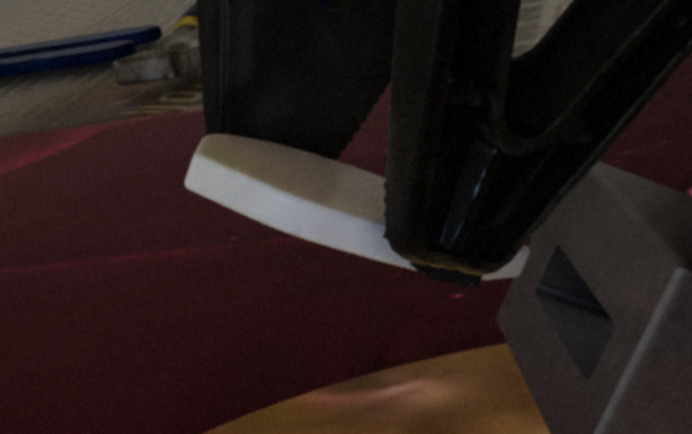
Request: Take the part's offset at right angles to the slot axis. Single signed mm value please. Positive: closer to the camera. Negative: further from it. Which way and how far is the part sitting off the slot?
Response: -10.3
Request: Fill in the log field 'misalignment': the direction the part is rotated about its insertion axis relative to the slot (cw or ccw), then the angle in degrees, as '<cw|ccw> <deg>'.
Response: ccw 2
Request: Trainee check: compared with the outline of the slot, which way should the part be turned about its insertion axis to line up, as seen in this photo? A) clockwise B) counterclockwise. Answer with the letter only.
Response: A
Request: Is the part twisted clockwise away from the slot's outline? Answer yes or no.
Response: No
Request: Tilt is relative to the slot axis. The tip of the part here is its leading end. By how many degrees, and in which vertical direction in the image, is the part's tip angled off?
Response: 4° up
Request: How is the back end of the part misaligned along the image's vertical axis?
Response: Tilted down
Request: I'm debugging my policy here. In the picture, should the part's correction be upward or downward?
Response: Downward
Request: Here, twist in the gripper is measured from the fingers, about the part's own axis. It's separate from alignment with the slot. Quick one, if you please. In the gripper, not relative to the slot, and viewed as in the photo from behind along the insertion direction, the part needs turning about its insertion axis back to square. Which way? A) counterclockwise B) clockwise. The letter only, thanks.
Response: A
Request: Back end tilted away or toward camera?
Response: toward
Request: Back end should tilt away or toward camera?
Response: away
